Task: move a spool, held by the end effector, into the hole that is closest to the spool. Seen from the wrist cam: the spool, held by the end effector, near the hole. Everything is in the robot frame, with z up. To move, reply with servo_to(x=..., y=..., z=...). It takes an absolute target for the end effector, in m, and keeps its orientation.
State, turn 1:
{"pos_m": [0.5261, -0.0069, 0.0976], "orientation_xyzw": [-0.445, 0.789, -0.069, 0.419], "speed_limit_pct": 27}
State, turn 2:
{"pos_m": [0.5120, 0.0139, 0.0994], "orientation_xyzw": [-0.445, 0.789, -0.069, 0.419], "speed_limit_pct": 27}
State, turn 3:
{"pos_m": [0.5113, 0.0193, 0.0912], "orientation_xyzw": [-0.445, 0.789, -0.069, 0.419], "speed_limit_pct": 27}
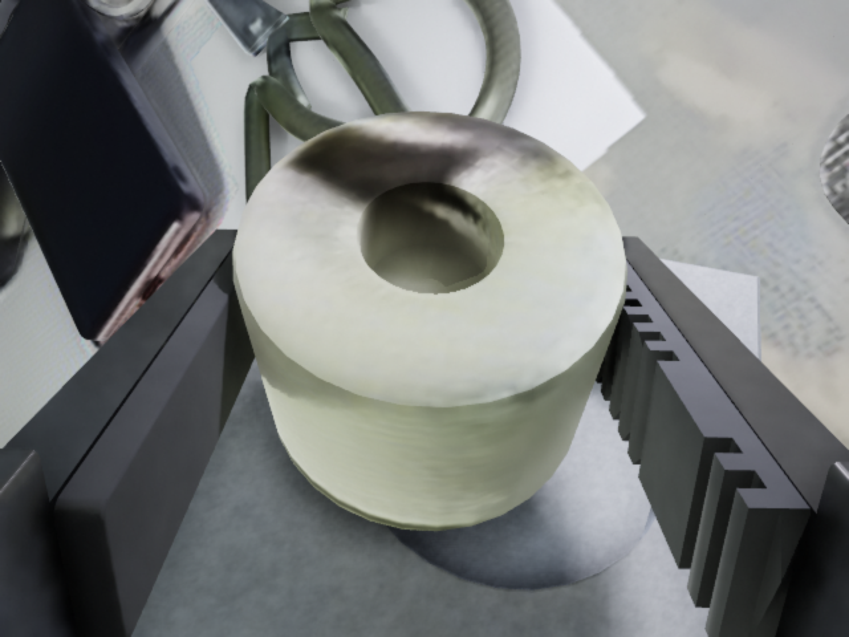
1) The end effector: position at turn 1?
[0.5261, -0.0069, 0.0976]

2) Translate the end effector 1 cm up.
servo_to(x=0.5113, y=0.0193, z=0.1012)
